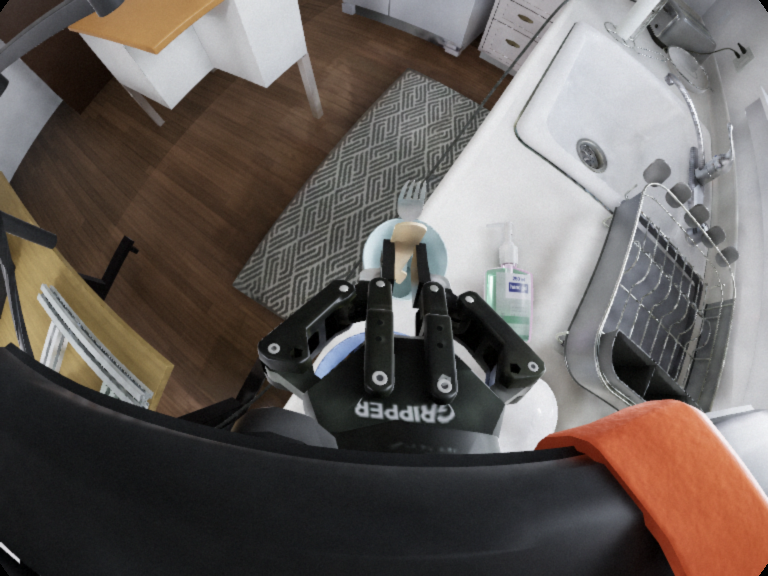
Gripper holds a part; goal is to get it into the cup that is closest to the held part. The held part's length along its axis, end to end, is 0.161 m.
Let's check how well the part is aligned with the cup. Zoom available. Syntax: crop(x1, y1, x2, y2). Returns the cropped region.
crop(290, 140, 520, 370)
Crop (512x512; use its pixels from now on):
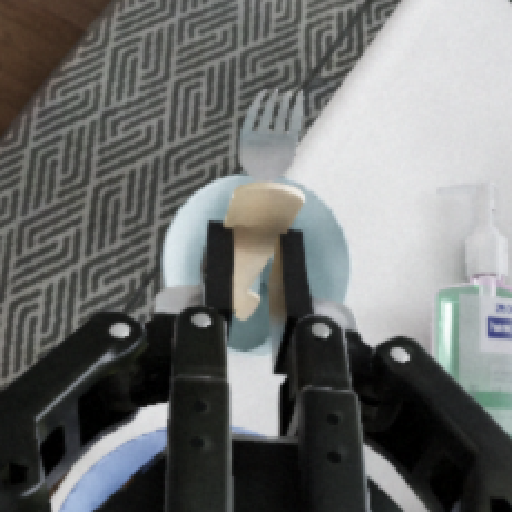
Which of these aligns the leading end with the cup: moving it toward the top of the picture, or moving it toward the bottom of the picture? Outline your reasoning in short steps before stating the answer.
Leading end at [216, 315], cup at [258, 261]
Gap along the axis ≈ 2.9 mm
Pushed straight in, it lands at [216, 316]
Its miss has a component of 55.3 px toward the bottom of the picture
Scale that way ≈ 2.14 px/mm
Offset = 55.3 / 2.14 = 25.8 mm
Answer: up
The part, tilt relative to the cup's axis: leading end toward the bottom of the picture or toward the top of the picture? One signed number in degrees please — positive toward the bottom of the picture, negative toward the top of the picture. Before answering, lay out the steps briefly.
Leading end at [216, 315]
50 mm back along its center line: [227, 290]
If it were straight, that would be at [223, 291]
The difference has a component of 1.1 px toward the top of the picture
At about 2.57 px/mm, that's 1.1 / 2.57 = 0.4 mm
Its upper end leans asin(0.4 / 50) = 0° that way
Answer: 0
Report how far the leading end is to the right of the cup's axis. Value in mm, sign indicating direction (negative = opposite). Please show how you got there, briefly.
Leading end at [216, 315], cup at [258, 261]
Gap along the axis ≈ 2.9 mm
Pushed straight in, it lands at [216, 316]
Its miss has a component of 42.8 px left
Scale that way ≈ 2.19 px/mm
Offset = 42.8 / 2.19 = 19.5 mm
Answer: -19.5
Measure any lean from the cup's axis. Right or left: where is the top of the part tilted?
right
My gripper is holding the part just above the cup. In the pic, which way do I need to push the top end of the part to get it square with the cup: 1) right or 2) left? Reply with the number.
2
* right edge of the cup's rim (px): [348, 263]
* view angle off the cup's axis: 16°
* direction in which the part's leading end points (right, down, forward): [-0.07, 0.17, 0.98]
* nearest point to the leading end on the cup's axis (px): [259, 260]
